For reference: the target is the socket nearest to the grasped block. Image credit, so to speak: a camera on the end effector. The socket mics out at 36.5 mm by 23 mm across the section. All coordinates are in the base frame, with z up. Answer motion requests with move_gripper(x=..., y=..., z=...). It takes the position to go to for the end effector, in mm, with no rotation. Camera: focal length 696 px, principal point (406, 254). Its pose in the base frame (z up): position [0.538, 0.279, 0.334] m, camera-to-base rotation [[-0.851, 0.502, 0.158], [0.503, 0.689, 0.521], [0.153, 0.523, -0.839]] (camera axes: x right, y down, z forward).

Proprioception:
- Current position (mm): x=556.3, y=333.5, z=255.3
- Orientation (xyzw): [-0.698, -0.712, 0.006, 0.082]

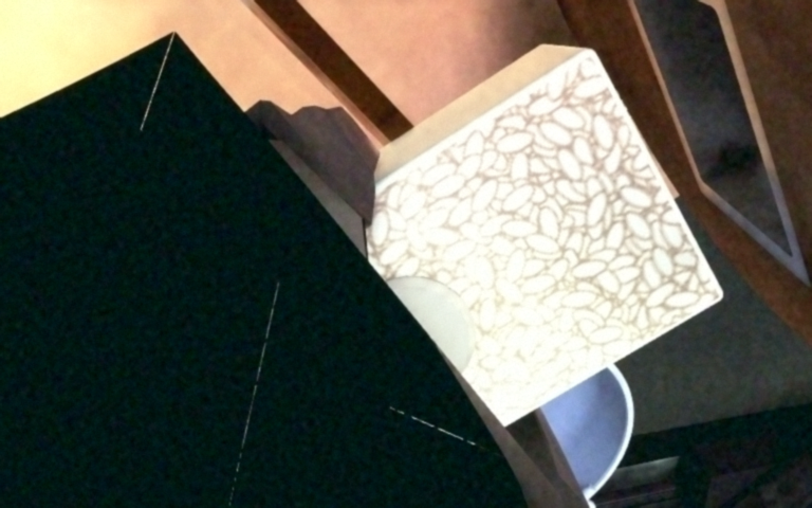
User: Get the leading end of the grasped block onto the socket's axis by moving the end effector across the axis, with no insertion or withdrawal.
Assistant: move_gripper(x=556.3, y=332.8, z=255.4)
